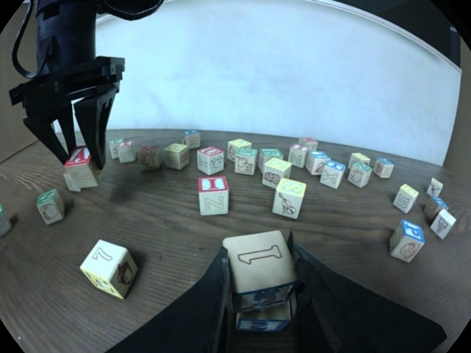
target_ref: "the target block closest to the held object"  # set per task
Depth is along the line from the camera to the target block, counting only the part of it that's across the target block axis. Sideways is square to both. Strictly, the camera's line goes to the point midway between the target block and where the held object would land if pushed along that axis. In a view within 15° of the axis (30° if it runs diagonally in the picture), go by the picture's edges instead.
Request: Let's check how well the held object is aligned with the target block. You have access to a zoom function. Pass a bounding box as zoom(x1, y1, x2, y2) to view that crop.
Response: zoom(200, 213, 340, 353)
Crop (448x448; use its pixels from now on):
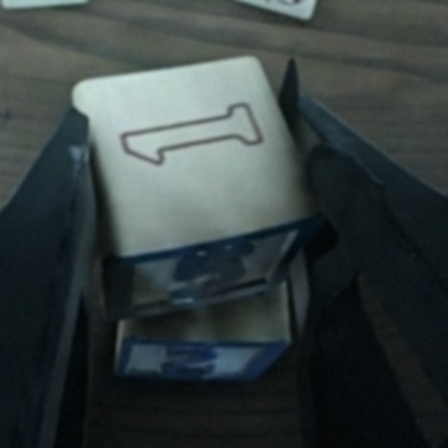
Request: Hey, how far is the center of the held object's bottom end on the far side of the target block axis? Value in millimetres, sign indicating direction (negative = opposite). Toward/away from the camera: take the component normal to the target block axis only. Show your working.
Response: Lower end at (176, 232), target block at (209, 267)
Gap along the axis ≈ 6.4 mm
Pushed straight on, it lands at (172, 247)
Its miss has a component of 8.8 px away from the camera
Scale that way ≈ 4.65 px/mm
Offset = 8.8 / 4.65 = 1.9 mm
=> 1.9
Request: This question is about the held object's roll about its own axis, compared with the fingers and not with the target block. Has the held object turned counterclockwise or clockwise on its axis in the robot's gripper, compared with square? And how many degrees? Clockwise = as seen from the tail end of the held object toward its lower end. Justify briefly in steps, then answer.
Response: Across its lower end, its midline runs from (93, 245) to (256, 216)
Square in the fingers, that would run from (92, 233) to (259, 228)
So it's rolled about 10° counterclockwise
=> counterclockwise, 10°
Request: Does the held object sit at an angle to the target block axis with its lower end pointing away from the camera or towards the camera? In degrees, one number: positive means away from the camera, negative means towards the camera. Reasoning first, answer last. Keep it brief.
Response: Lower end at (176, 232)
20 mm back along its center line: (187, 179)
If it were straight, that would be at (192, 174)
The difference has a component of 6.9 px towards the camera
At about 5.33 px/mm, that's 6.9 / 5.33 = 1.3 mm
Its tail end leans asin(1.3 / 20) = 4° that way, so its lower end points away from the camera
=> 4
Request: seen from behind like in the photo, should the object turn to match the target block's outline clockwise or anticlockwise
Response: clockwise
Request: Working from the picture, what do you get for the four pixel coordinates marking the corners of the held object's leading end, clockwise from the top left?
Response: (81, 175), (233, 151), (281, 287), (106, 323)
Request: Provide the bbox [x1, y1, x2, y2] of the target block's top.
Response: [124, 195, 290, 341]
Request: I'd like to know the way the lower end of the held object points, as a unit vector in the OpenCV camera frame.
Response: [0.00, 0.84, 0.54]
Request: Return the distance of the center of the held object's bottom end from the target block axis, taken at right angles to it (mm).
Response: 8.0 mm
